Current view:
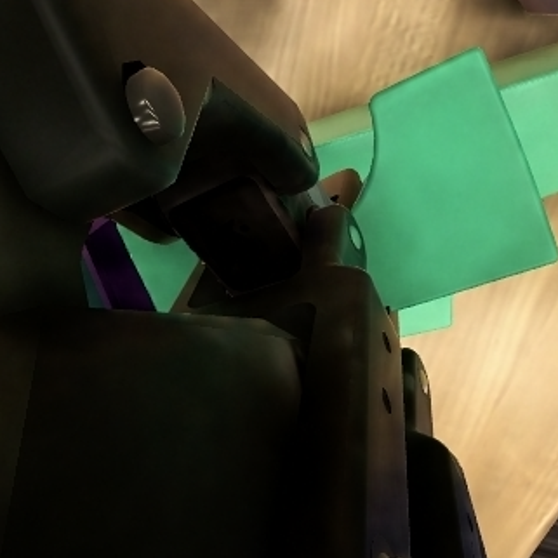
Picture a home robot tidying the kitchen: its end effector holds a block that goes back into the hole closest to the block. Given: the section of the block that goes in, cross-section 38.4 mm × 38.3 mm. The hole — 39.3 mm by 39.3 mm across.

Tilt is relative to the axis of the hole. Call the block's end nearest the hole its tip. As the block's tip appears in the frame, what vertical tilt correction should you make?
Tip tilted up
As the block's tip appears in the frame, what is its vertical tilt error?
Tip tilted down
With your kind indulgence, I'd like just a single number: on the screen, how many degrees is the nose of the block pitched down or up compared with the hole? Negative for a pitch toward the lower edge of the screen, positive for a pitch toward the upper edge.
-9.8°
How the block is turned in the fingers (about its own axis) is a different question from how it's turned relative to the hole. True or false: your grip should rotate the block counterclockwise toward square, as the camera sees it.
True
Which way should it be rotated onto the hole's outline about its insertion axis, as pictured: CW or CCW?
CCW
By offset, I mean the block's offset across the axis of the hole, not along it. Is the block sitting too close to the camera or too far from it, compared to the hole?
Too close
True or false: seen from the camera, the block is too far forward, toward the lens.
True
